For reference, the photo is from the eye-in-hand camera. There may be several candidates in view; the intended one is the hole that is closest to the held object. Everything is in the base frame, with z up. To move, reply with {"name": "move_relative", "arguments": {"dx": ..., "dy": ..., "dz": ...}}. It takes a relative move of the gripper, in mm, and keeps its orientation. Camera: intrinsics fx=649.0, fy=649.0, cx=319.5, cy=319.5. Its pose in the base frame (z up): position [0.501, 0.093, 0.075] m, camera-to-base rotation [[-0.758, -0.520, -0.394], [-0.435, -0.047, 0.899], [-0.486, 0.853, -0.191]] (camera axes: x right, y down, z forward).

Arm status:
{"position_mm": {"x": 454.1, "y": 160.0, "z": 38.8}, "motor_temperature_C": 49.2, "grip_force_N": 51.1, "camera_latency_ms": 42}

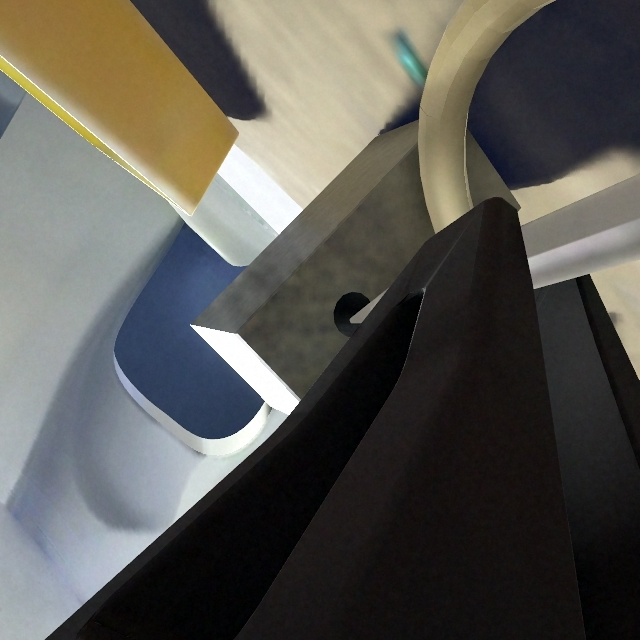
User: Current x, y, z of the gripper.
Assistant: {"x": 454.1, "y": 160.0, "z": 38.8}
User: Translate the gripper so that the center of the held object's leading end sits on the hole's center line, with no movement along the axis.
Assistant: {"name": "move_relative", "arguments": {"dx": -1.2, "dy": 0.0, "dz": -1.8}}
